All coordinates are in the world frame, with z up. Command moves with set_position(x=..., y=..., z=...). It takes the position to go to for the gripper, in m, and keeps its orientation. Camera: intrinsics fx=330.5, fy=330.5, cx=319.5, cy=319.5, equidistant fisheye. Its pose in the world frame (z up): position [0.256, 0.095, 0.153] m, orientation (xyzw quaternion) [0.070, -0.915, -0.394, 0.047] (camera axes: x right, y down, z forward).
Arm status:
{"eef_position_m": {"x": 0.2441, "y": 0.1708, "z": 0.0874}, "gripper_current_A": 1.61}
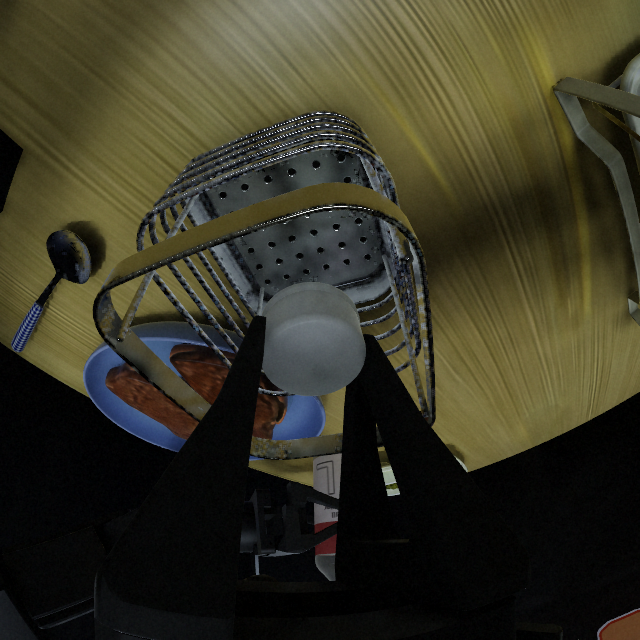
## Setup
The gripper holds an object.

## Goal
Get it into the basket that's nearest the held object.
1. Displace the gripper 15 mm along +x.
set_position(x=0.2591, y=0.1708, z=0.0874)
